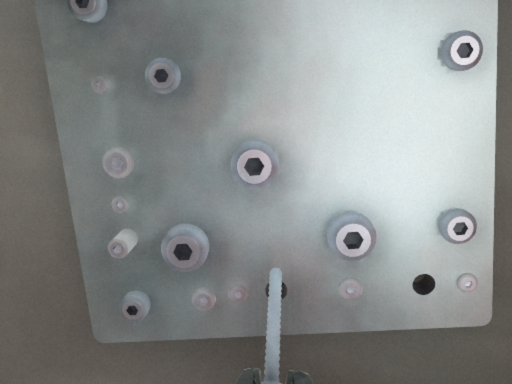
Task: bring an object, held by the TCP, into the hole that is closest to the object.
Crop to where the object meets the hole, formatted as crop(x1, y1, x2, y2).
crop(190, 190, 370, 370)
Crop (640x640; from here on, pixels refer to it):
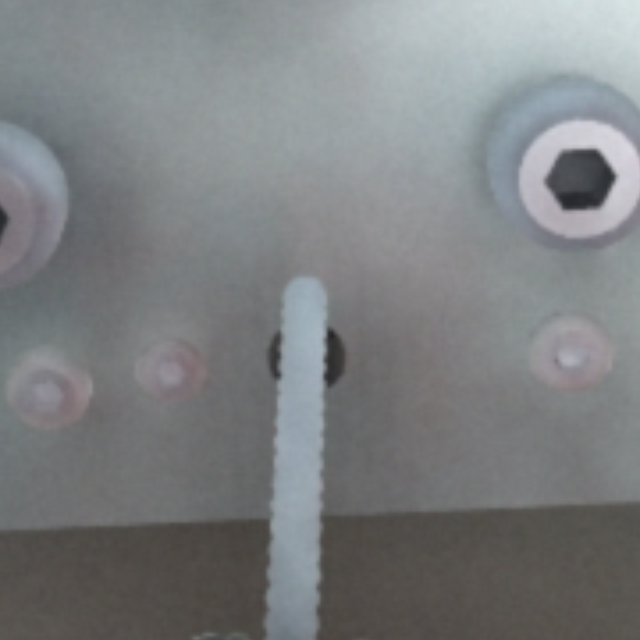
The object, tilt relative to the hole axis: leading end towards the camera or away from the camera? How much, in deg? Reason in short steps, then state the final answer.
If it were straight, the object would be seen about 22° from end-on
It's seen about 40° from end-on
Its back end leans 40 - 22 = 18° away from the camera, so its leading end points towards the camera
Answer: 18° towards
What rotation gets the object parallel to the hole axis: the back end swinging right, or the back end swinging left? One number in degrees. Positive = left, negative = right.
-1
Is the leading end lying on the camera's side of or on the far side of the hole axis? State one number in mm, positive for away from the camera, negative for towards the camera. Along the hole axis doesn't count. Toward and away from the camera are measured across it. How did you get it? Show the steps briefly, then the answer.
Leading end at x=305, y=290, hole at x=306, y=357
Gap along the axis ≈ 5.0 mm
Pushed straight in, it lands at x=306, y=265
Its miss has a component of 91.7 px towards the camera
Scale that way ≈ 11.99 px/mm
Offset = 91.7 / 11.99 = 7.6 mm
Answer: -7.6
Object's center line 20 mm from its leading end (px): x=297, y=490
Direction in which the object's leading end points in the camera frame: [0.06, -0.51, 0.86]
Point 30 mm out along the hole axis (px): x=302, y=560
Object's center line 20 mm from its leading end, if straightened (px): x=302, y=409
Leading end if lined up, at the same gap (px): x=306, y=385
